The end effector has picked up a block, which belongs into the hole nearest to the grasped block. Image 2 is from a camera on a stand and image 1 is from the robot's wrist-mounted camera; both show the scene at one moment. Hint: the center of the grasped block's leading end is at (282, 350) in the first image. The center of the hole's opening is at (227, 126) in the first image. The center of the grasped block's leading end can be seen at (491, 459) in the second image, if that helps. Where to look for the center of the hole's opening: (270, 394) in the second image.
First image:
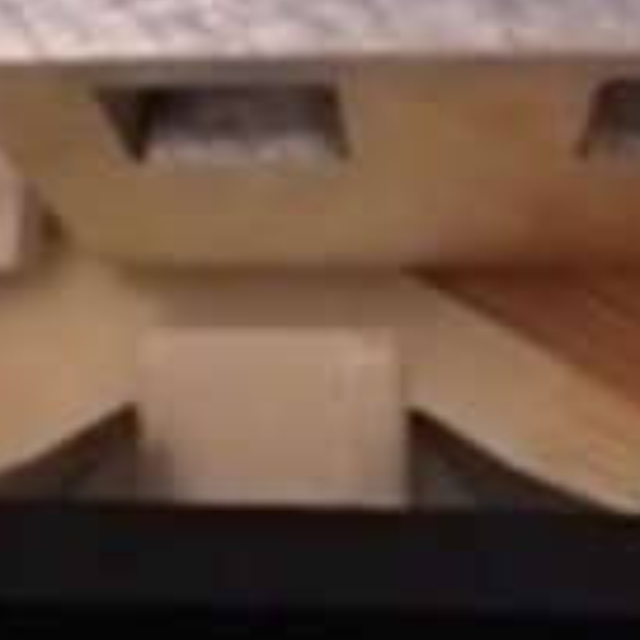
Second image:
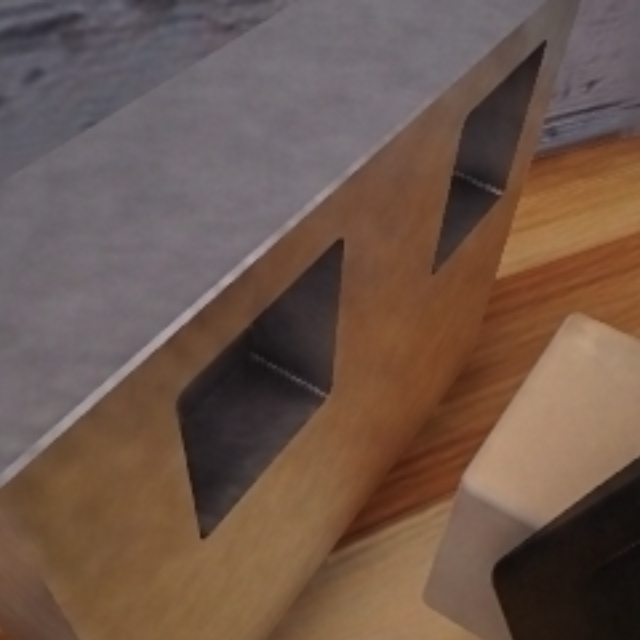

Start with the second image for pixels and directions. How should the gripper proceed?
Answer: Shift the block 6.2 mm down in the image and 5.1 mm towards the camera. Then guide it straight in.

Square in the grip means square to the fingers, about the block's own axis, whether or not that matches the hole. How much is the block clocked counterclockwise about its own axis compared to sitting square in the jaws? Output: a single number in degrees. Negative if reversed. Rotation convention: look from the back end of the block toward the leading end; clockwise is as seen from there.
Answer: 5
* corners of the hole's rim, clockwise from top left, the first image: (87, 87), (337, 83), (349, 161), (135, 163)
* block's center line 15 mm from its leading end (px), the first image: (279, 490)
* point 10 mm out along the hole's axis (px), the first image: (224, 201)
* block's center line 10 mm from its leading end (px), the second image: (565, 499)
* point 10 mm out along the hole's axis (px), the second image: (336, 431)
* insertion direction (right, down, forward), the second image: [-0.85, -0.47, 0.25]
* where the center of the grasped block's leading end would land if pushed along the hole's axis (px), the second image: (305, 359)
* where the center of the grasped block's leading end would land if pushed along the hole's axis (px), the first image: (286, 127)
